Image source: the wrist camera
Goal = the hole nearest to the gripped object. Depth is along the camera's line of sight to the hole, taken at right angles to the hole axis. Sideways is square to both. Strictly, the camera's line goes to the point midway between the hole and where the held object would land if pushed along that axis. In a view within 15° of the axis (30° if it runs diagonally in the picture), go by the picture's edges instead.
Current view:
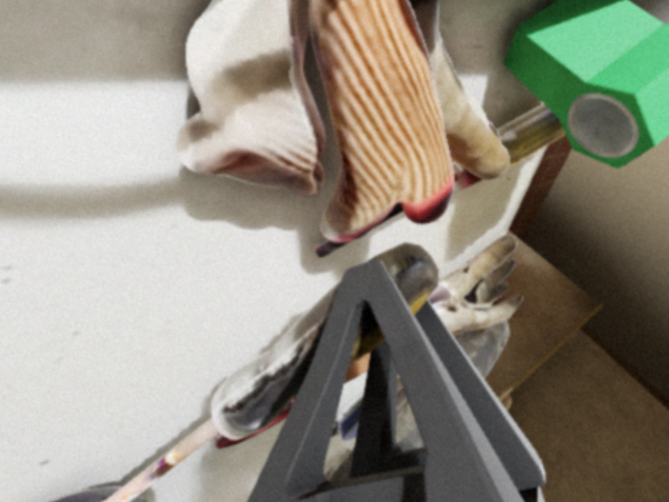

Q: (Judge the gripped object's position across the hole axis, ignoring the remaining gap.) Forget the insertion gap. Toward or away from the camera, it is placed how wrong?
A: Too much toward the camera
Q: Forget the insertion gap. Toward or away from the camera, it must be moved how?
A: Away from the camera
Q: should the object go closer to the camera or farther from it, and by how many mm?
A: farther from the camera, 2 mm
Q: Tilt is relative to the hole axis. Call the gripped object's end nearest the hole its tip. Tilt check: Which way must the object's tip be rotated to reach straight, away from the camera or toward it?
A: The tip must be rotated 11° away from the camera.
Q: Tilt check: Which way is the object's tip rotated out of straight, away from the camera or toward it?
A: The tip is rotated 11° toward the camera.
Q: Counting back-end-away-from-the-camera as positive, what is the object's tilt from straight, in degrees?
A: 11 degrees
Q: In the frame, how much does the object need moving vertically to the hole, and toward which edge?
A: 2 mm, toward the bottom edge
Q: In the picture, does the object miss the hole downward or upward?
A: It misses upward in the picture.
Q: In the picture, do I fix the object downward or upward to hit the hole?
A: Fix it downward in the picture.
